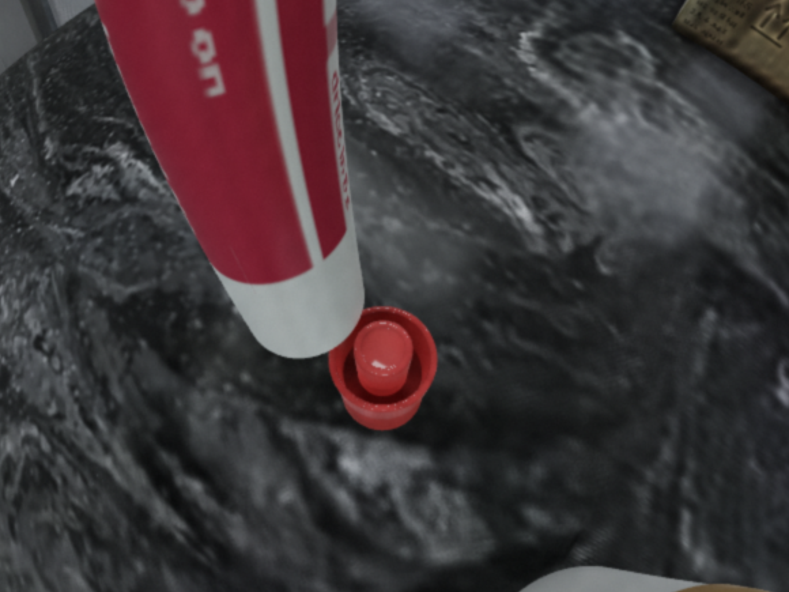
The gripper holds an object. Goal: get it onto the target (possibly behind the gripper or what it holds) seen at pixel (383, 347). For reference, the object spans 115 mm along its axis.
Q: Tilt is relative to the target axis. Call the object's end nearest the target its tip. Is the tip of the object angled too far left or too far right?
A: Too far right
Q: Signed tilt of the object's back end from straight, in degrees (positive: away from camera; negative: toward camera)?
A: +6.3°
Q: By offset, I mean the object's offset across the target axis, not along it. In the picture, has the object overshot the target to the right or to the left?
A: It has overshot to the left.
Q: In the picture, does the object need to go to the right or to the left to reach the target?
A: It needs to go to the right.
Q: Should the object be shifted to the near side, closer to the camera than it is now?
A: Yes
